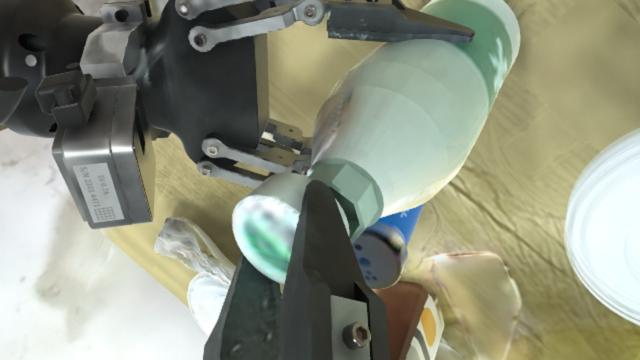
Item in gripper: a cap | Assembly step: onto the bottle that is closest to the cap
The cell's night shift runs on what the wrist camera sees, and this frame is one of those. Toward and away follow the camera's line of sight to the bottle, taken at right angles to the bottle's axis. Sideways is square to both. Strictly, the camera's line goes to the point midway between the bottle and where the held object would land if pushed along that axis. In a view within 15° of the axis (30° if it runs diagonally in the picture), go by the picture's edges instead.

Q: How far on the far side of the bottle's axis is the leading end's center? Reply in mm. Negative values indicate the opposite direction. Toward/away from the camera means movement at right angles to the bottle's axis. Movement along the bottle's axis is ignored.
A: -3
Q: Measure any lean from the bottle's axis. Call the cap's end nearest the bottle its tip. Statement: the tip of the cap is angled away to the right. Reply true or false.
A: true
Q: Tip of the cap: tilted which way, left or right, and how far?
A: 3° to the right
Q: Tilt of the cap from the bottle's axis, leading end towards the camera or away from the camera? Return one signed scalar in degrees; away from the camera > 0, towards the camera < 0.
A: +1
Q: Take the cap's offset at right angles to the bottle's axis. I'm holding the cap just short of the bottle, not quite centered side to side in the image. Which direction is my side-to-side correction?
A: Rightward.
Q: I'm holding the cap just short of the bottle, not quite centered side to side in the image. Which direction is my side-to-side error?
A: Leftward.
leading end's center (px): (303, 216)
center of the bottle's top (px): (327, 214)
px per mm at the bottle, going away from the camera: 2.3
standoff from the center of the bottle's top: 9 mm
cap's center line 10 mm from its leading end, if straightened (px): (286, 237)
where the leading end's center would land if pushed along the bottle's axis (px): (317, 198)
